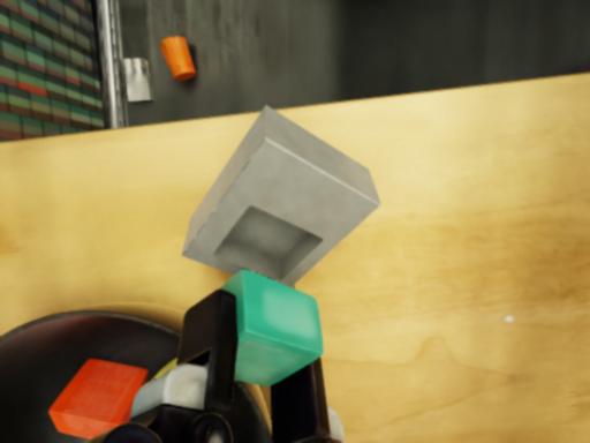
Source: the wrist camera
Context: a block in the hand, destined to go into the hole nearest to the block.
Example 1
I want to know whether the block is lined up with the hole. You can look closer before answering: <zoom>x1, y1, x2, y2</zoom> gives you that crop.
<zoom>130, 130, 440, 440</zoom>
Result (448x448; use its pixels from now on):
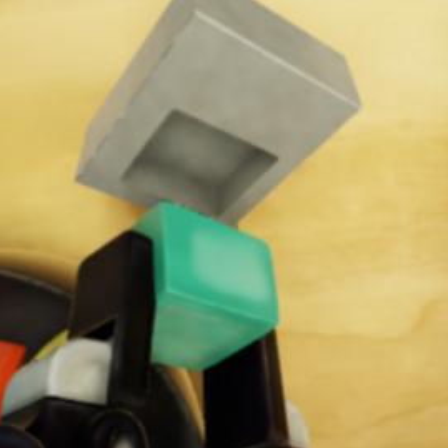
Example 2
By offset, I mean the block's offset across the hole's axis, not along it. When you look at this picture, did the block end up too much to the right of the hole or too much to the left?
left
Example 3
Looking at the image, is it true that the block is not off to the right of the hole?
Yes
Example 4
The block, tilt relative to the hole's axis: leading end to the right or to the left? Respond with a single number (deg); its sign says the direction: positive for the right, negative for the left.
-1
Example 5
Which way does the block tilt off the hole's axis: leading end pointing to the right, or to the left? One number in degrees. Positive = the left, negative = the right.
1
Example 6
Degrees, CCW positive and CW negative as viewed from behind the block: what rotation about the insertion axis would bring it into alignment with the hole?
6°
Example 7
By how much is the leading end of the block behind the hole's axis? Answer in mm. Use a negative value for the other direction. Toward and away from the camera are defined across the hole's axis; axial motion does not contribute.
-2
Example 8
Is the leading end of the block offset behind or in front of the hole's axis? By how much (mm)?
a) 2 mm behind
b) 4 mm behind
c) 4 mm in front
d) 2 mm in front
d
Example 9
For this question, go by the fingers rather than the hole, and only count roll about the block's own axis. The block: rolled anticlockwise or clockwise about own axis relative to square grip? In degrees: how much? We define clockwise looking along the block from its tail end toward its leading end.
Anticlockwise, 8 deg
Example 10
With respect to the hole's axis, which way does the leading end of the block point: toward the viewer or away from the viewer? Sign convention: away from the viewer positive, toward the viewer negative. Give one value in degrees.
-3
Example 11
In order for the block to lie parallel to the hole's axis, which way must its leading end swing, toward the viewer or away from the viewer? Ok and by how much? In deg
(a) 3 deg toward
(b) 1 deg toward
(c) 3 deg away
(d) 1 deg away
c
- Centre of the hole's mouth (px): [197, 169]
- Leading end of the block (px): [182, 250]
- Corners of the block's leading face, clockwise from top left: [92, 258], [164, 196], [270, 242], [195, 292]
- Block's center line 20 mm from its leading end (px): [181, 321]
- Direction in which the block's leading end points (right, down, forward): [-0.07, -0.71, 0.70]
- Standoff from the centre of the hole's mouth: 32 mm
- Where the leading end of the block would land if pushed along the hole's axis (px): [185, 164]
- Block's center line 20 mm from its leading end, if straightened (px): [179, 319]
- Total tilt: 3 deg
